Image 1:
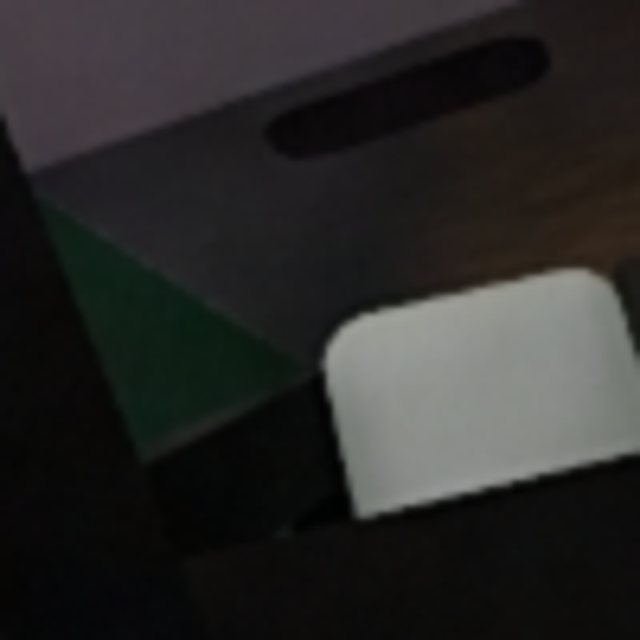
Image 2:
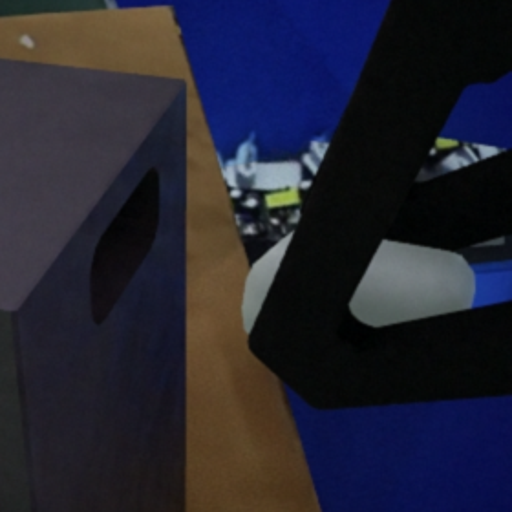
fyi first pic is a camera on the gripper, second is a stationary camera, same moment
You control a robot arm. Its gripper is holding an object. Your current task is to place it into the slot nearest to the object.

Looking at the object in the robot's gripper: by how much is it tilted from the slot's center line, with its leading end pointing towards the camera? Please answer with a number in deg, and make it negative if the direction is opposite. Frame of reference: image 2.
1

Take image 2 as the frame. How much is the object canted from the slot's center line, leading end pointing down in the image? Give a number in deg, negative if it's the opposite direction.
-1

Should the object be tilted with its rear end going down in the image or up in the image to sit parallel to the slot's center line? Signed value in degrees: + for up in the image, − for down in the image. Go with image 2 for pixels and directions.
1

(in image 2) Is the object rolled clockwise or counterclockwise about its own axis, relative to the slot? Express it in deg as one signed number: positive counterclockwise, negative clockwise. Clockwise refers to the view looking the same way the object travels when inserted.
-20

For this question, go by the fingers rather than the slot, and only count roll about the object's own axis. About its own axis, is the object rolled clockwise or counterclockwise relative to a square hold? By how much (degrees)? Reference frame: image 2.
Clockwise, 21°
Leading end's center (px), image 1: (459, 298)
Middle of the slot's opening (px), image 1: (407, 100)
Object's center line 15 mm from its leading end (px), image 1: (504, 449)
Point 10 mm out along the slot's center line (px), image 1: (432, 186)
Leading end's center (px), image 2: (259, 279)
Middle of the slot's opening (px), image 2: (127, 243)
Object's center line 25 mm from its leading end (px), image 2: (431, 311)
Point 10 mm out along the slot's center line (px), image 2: (188, 254)
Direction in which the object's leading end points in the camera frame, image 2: [-0.92, -0.20, 0.34]
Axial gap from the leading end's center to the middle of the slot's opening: 2.14 cm
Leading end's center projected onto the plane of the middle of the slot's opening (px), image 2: (125, 255)
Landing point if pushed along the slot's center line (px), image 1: (403, 108)
